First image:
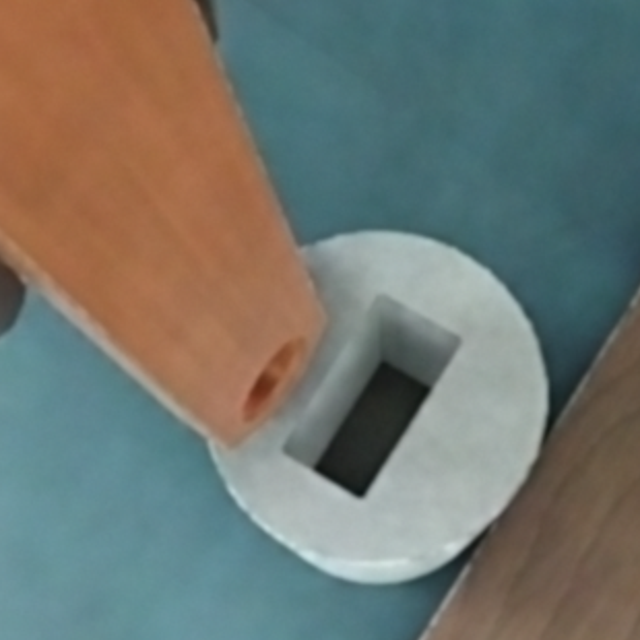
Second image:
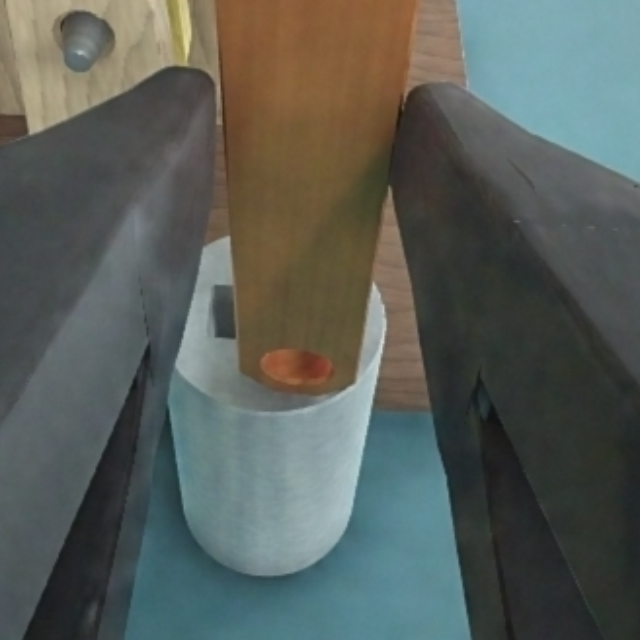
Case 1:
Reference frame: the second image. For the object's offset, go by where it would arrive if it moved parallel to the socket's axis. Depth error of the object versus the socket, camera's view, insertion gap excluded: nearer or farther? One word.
nearer
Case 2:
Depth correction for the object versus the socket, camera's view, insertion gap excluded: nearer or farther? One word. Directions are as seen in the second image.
farther
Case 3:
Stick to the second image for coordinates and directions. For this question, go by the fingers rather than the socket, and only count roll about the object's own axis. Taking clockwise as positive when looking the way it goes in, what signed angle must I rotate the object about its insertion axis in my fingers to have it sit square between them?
-4°
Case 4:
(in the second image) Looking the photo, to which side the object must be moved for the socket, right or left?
Left
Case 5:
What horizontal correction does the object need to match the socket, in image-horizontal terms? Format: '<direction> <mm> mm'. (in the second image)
left 3.7 mm
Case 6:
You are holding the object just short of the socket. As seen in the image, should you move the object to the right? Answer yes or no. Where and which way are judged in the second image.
No
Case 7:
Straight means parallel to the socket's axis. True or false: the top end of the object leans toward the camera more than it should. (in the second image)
True
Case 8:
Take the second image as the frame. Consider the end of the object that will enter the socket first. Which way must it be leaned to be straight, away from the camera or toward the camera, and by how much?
Toward the camera, 5°
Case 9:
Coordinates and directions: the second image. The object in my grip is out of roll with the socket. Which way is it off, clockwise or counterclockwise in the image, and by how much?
Clockwise, by 4°.
